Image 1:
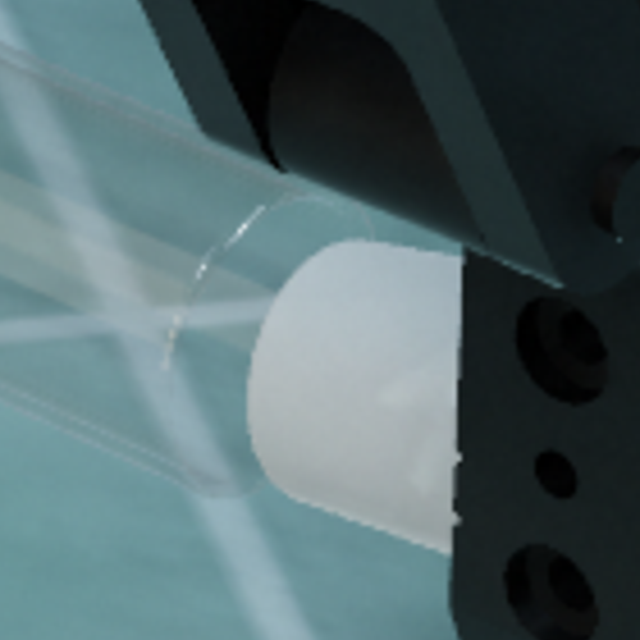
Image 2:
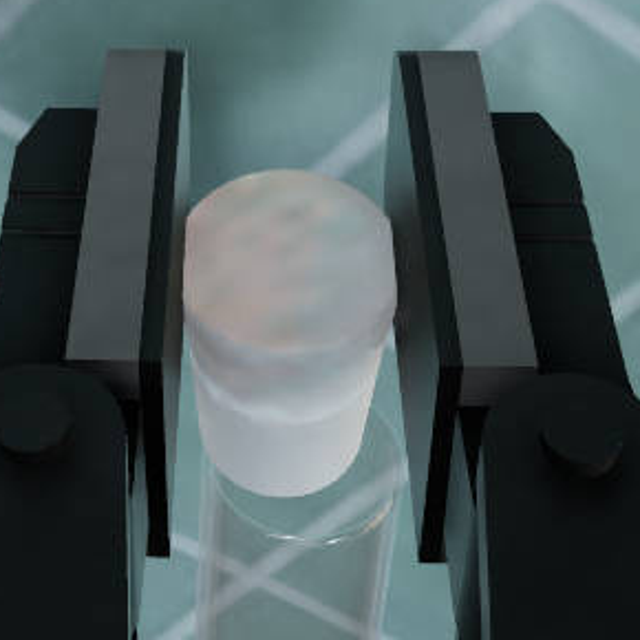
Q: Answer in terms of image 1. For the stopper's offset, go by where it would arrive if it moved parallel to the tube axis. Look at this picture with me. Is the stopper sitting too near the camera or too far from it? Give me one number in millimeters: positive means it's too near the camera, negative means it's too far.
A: -2.9 mm
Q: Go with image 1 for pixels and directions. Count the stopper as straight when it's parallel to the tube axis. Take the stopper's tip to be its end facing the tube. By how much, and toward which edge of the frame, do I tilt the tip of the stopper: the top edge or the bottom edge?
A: 7° toward the top edge
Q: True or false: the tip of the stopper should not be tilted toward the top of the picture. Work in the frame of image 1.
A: False
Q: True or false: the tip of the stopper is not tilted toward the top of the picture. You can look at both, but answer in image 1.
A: True
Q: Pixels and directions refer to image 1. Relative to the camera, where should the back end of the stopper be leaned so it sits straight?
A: Away from the camera
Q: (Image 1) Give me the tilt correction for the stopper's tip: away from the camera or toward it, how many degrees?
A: Toward the camera, 4°
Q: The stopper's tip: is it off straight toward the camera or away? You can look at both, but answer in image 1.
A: Away, by 4°.
